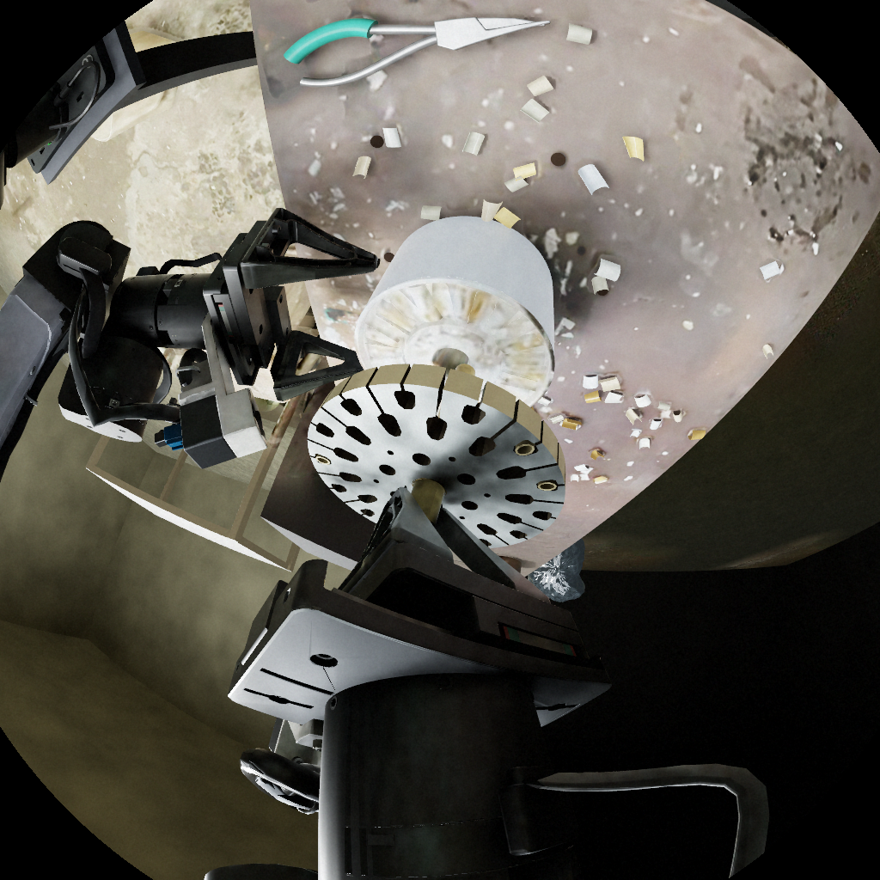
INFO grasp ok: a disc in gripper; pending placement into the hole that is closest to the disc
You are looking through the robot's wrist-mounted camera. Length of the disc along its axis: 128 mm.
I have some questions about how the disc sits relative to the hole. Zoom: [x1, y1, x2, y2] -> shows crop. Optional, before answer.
[410, 310, 530, 430]
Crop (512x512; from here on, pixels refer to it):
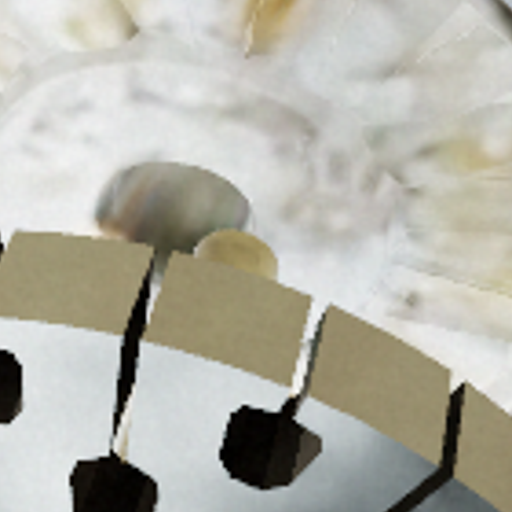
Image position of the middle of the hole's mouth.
(178, 223)
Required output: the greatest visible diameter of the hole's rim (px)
165
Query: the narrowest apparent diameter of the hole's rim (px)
111
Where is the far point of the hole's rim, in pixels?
(167, 275)
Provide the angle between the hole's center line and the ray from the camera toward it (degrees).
48
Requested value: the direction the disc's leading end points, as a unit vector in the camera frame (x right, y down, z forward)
[0.24, -0.73, 0.64]
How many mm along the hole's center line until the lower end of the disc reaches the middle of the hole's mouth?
6.9 mm
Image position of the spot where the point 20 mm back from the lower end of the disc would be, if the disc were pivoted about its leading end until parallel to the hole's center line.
(213, 368)
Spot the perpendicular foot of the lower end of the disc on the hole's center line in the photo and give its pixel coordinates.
(169, 256)
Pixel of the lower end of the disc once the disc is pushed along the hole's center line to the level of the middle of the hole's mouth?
(243, 231)
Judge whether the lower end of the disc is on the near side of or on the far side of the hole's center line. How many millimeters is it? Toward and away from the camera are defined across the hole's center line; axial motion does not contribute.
1.7 mm to the near side
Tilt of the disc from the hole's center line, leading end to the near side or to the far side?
far side
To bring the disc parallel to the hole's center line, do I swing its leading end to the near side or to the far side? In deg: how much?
10 degrees to the near side
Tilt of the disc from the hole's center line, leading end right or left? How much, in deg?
3 degrees right
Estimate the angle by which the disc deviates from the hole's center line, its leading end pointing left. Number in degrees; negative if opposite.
-3
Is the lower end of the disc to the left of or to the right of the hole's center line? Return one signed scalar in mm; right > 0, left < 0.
10.0
